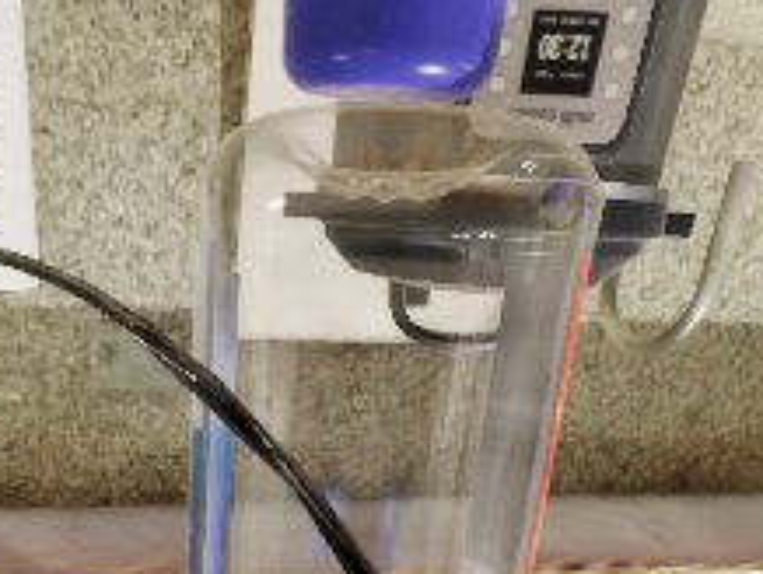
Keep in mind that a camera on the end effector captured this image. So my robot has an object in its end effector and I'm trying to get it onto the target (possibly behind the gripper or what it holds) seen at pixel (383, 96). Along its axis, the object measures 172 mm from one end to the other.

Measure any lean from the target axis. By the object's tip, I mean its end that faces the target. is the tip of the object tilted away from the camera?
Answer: yes
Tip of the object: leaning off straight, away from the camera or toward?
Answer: Away
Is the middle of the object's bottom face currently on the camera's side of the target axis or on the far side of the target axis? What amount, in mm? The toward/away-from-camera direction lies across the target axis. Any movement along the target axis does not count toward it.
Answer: Unclear from this view: somewhere between 7.0 mm to the far side and 26.0 mm to the far side. I'd look again from closer, or from another side.
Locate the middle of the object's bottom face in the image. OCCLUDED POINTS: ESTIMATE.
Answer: [393, 142]
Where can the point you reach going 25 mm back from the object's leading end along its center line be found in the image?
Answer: [376, 309]
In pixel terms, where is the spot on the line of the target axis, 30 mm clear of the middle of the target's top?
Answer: [357, 317]
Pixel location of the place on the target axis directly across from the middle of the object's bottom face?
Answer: [379, 136]
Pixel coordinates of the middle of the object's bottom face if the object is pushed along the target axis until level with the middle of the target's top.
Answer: [398, 105]
